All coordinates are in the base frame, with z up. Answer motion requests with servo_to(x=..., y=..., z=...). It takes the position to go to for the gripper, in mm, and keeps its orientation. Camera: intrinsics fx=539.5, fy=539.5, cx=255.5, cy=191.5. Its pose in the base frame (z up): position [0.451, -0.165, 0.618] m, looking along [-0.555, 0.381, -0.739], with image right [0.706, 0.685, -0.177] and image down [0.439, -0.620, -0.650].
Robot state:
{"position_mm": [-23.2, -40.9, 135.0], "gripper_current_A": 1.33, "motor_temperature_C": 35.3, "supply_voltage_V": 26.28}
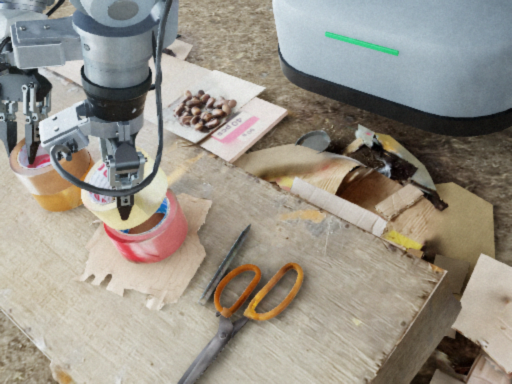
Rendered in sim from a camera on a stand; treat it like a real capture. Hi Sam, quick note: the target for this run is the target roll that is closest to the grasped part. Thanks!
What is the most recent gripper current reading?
1.33 A
